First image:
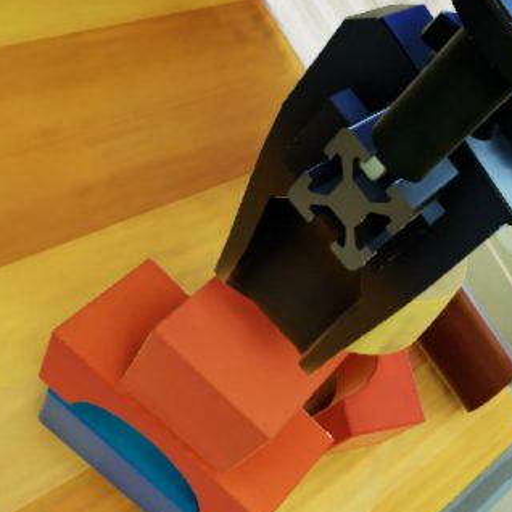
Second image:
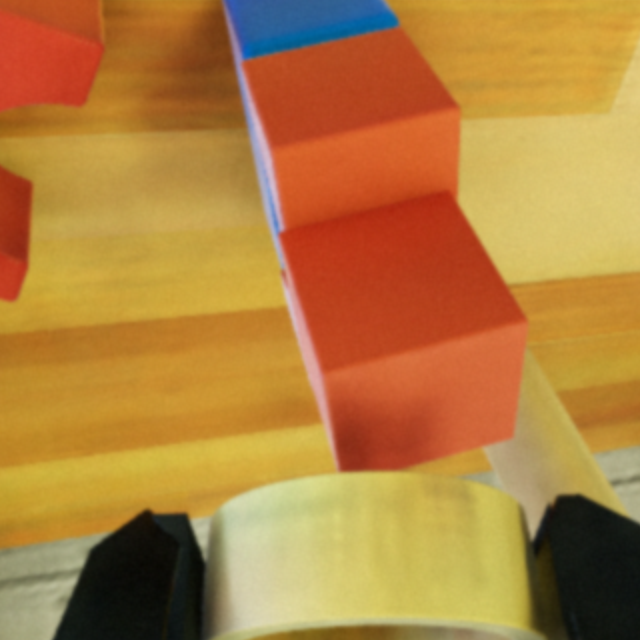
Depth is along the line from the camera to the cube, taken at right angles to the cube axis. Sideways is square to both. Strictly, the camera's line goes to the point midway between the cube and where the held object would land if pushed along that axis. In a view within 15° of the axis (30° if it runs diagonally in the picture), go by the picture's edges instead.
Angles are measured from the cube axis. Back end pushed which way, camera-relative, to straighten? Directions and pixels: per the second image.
Toward the camera.

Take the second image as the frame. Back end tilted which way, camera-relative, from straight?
Away from the camera.

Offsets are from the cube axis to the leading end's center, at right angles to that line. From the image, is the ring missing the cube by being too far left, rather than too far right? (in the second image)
Yes

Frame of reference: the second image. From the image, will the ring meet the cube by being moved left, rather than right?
No

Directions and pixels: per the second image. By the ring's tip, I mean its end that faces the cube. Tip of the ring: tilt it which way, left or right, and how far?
15° to the left
